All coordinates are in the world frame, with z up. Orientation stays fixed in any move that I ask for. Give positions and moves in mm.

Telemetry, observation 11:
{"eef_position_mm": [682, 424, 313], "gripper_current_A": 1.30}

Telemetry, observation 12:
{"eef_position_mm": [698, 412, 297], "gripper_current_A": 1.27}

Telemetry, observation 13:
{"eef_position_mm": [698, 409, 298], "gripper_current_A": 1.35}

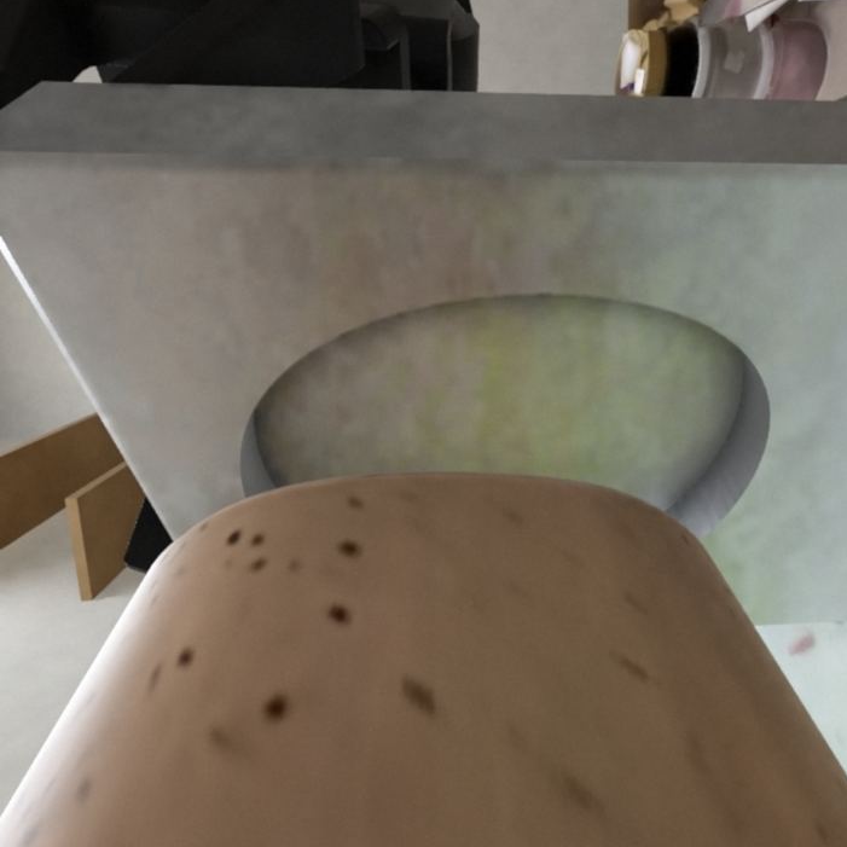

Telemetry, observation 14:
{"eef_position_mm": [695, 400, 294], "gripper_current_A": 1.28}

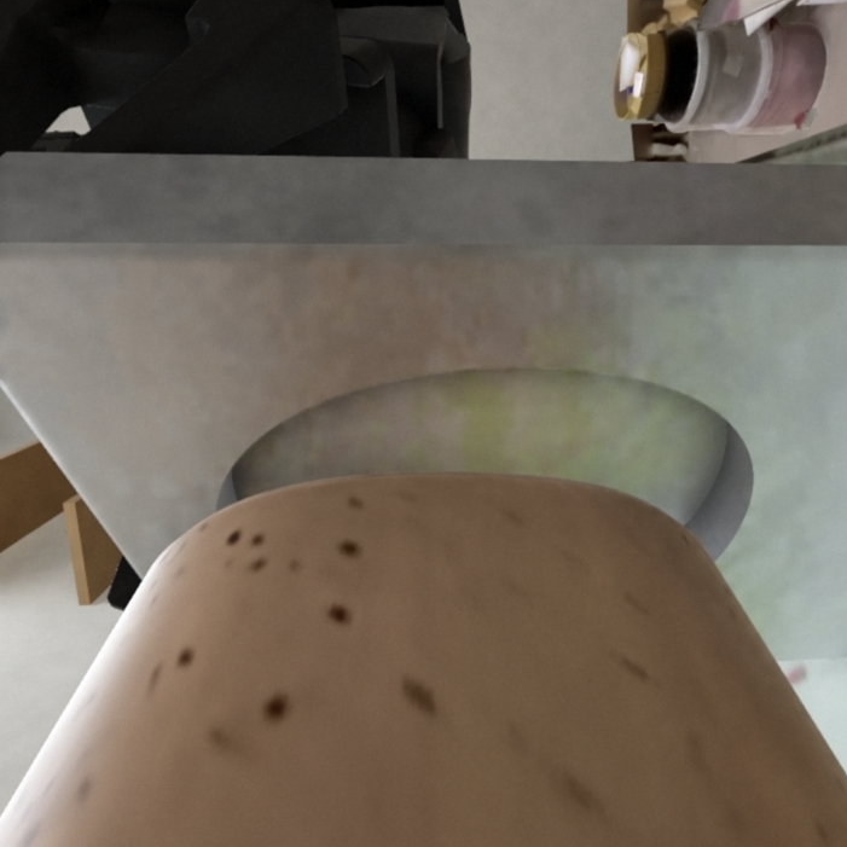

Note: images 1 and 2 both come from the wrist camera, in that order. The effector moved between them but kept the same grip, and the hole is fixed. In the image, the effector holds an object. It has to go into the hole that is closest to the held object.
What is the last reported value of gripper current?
1.28 A

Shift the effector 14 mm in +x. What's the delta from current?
[14, 0, 0]
